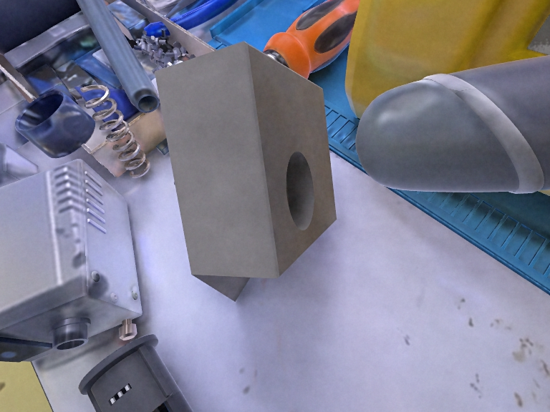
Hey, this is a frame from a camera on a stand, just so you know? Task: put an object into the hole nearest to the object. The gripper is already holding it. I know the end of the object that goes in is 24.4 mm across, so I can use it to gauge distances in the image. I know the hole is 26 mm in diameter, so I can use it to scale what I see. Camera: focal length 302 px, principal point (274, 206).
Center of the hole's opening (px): (301, 190)
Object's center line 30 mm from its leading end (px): (501, 129)
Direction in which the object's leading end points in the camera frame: [-0.84, -0.02, 0.54]
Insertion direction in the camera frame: [-0.90, 0.06, 0.42]
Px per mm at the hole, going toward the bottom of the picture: 3.0
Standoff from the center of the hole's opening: 21.4 mm
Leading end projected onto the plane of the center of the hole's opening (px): (284, 154)
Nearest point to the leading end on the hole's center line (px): (368, 185)
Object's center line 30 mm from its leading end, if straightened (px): (498, 123)
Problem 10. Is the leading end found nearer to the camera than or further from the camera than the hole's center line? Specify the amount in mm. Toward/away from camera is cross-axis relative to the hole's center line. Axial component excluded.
Nearer, 11.5 mm
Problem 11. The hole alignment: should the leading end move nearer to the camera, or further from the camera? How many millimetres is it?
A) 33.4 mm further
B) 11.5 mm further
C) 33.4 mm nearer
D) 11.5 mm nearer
B
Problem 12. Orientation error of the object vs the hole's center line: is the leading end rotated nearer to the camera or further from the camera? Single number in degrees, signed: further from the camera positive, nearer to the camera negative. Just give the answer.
+8
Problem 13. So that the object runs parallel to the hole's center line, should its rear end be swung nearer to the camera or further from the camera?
Further
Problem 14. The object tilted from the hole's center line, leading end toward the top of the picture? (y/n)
Yes
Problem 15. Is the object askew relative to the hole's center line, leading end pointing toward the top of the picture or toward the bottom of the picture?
Up
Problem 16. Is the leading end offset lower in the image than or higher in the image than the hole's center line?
Higher
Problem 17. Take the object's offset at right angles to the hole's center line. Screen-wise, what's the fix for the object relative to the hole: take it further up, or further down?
Take it further down on the screen.
